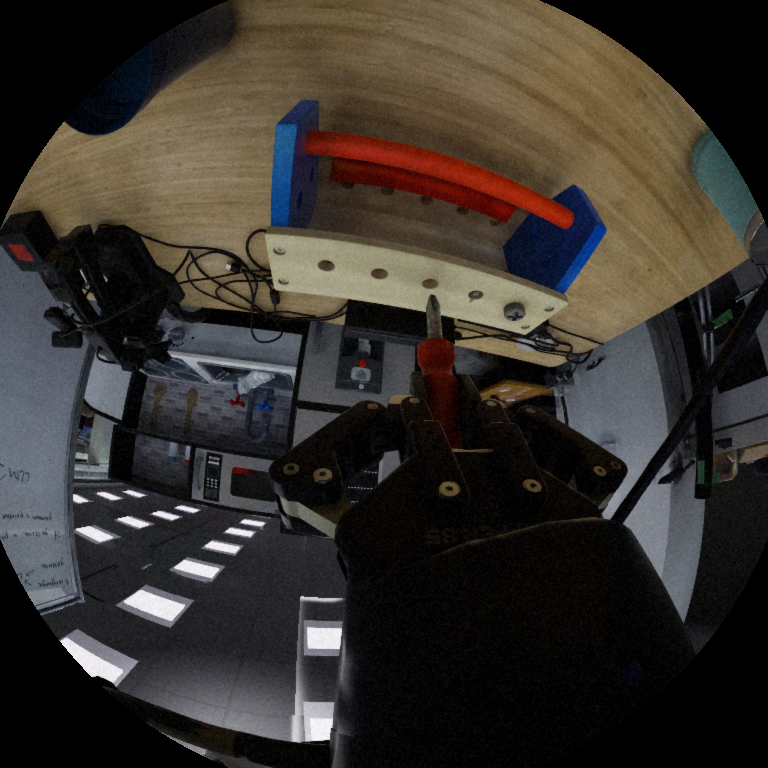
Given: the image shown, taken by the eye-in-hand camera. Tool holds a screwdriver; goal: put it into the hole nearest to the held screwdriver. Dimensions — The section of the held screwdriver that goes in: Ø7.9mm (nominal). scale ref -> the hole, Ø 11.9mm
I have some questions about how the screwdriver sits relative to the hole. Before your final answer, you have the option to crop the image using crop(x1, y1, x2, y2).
crop(360, 240, 460, 340)
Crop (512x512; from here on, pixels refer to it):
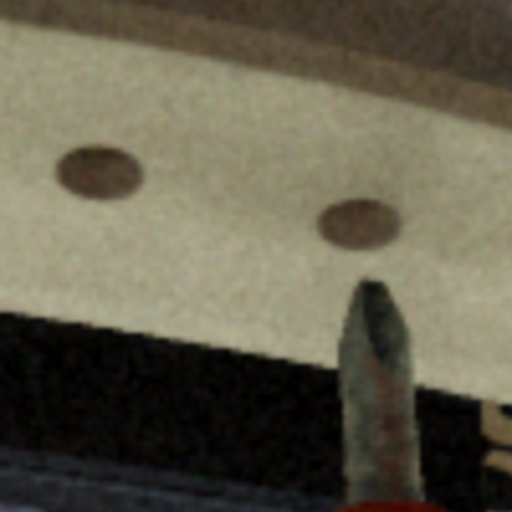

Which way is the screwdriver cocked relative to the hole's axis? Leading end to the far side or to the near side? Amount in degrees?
13° to the far side

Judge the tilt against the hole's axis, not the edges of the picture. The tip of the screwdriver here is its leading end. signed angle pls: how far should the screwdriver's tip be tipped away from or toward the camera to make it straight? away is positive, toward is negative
-13°

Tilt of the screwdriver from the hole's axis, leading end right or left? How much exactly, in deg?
2° left

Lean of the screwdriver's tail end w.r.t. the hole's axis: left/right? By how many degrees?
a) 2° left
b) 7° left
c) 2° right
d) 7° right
c

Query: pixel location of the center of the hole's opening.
[359, 226]

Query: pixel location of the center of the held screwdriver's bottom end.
[369, 287]

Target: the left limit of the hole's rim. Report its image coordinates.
[319, 226]

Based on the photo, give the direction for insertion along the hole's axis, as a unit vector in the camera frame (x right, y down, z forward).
[0.06, -0.95, 0.30]

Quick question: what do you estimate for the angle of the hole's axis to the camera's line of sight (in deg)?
52

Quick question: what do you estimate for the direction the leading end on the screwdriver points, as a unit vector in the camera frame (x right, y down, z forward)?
[0.06, -0.86, 0.50]

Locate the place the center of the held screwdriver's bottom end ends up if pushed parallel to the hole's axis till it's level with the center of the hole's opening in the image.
[368, 240]

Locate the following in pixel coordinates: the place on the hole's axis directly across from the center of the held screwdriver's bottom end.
[361, 273]
